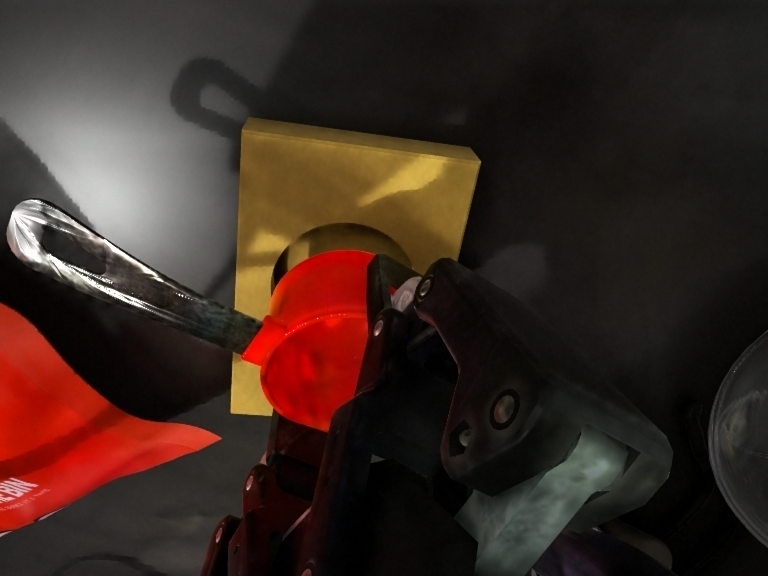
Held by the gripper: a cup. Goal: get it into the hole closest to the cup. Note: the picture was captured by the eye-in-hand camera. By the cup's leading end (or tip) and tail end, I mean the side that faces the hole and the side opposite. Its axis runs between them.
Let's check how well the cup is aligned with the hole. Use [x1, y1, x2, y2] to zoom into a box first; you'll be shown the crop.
[250, 160, 490, 400]
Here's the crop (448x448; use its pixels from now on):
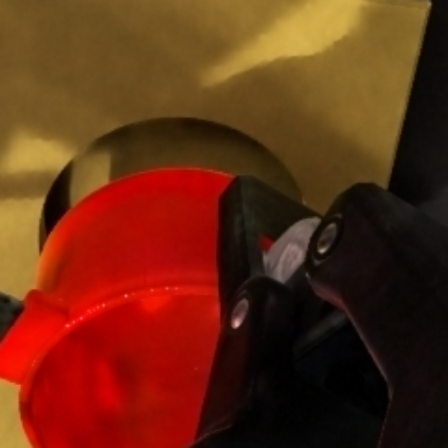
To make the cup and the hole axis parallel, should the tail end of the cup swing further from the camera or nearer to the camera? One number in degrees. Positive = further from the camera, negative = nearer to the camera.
-10
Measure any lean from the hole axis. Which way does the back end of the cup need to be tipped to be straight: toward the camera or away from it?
The back end needs to be tipped toward the camera.
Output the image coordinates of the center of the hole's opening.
(175, 243)
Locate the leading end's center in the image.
(177, 273)
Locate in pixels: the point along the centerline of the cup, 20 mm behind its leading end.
(181, 348)
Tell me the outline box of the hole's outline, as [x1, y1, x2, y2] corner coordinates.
[38, 117, 309, 354]
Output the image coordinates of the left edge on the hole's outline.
(39, 248)
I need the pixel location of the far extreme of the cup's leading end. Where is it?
(181, 367)
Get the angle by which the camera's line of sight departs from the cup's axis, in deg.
40
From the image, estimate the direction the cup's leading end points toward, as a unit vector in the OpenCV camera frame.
[-0.09, -0.62, 0.78]
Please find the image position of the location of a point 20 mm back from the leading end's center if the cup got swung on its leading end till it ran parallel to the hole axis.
(180, 332)
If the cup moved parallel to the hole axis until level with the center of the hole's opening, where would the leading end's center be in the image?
(176, 243)
